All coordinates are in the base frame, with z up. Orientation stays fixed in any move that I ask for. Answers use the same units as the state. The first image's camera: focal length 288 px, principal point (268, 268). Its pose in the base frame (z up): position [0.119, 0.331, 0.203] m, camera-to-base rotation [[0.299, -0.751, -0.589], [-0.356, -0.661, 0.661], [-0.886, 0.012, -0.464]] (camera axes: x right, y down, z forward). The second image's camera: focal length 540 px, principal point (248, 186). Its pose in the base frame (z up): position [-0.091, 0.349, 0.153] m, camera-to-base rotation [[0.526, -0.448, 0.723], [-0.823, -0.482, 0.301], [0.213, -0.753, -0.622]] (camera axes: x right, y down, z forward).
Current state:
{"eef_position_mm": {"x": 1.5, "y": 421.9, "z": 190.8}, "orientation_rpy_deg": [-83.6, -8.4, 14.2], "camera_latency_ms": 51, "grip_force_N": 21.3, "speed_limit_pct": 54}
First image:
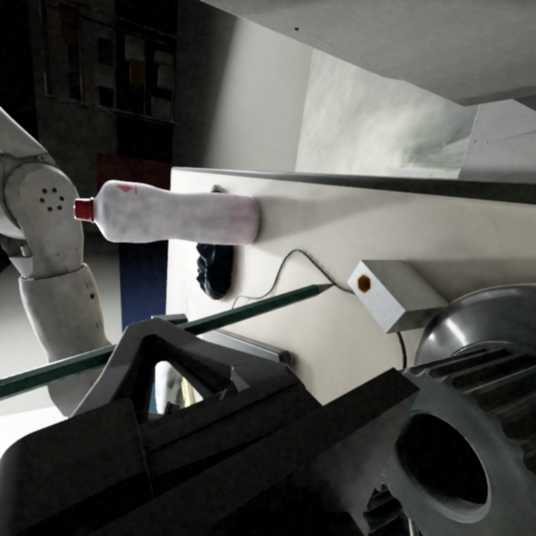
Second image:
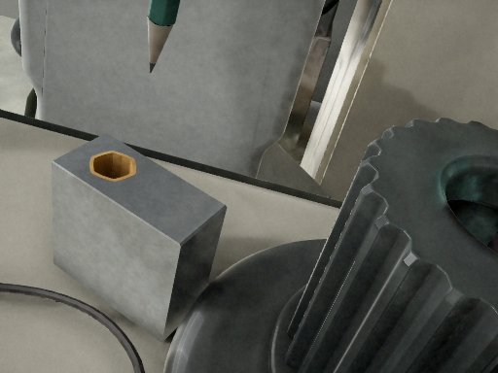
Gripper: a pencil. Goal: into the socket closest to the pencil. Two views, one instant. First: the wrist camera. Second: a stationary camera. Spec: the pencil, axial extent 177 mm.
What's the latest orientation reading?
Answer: [-83.6, -8.4, 14.2]
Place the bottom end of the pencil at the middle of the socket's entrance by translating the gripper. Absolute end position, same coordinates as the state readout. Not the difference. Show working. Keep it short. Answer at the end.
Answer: Now at {"x": 1.5, "y": 421.9, "z": 190.8}
Move by {"x": -6.9, "y": 4.9, "z": -32.2}
x: 1.5 - 6.9 = -5.4
y: 421.9 + 4.9 = 426.8
z: 190.8 - 32.2 = 158.6
=> {"x": -5.4, "y": 426.8, "z": 158.6}
